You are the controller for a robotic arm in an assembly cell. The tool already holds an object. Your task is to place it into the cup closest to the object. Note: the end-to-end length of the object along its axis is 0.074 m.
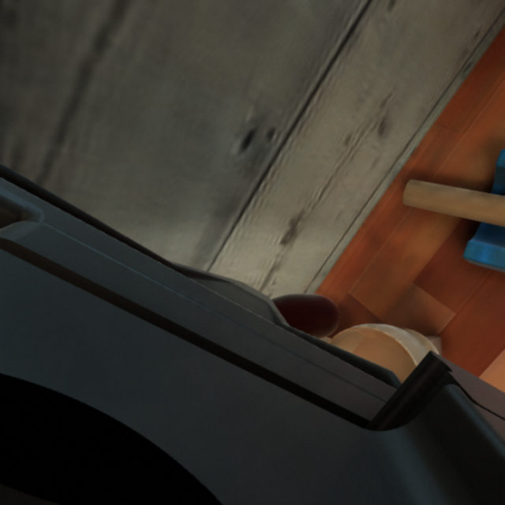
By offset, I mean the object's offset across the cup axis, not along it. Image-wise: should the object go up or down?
Down

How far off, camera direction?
6 mm too far from the camera.

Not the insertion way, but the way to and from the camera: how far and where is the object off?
6 mm too far from the camera

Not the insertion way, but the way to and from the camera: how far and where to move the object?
6 mm closer to the camera
